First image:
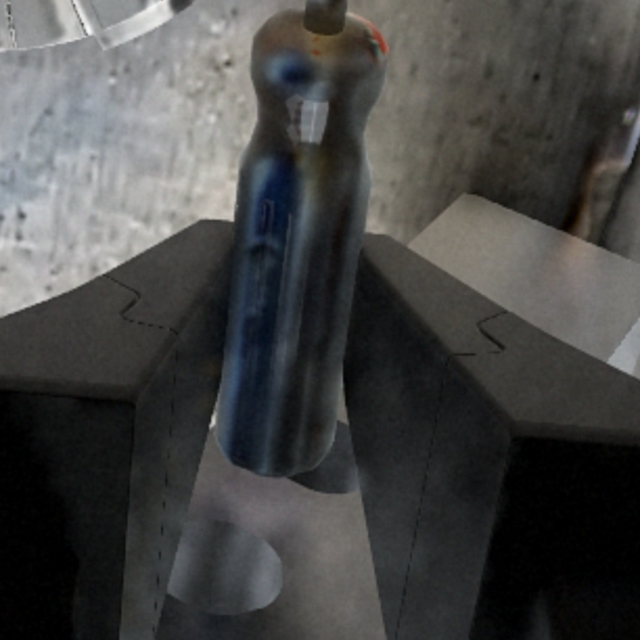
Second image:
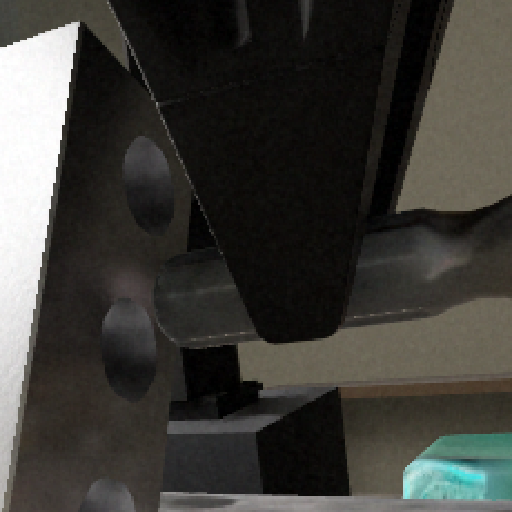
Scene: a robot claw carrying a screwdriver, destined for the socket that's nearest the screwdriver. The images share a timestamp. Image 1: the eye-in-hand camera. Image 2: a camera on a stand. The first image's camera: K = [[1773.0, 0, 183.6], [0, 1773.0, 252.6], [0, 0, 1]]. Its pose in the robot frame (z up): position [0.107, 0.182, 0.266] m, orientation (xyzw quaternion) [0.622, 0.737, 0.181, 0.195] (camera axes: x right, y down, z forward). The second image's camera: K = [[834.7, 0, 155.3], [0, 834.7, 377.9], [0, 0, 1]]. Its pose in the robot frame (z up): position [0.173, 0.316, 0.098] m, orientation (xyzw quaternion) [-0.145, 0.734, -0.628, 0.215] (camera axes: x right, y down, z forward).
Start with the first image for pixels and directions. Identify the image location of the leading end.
[269, 455]

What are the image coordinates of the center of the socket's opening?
[322, 452]

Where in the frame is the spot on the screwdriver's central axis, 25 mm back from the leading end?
[292, 281]

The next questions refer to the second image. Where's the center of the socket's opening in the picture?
[130, 349]

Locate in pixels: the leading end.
[163, 303]

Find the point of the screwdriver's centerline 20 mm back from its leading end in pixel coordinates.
[287, 287]

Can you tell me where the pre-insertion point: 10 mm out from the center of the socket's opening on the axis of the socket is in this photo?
[187, 344]

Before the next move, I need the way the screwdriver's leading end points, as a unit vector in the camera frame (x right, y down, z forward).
[-0.90, 0.08, 0.43]

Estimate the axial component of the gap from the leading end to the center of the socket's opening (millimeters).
3

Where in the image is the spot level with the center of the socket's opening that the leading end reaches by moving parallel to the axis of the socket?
[149, 305]

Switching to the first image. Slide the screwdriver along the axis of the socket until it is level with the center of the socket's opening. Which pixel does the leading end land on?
[265, 472]

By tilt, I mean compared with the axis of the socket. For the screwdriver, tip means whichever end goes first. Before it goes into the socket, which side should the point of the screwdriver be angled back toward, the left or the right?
It should be angled back toward the left.

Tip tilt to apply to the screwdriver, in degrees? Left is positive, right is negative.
+6°

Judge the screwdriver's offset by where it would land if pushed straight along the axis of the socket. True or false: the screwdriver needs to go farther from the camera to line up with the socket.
True

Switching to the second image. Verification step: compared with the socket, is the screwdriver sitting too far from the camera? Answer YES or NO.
YES

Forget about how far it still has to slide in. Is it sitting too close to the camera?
No
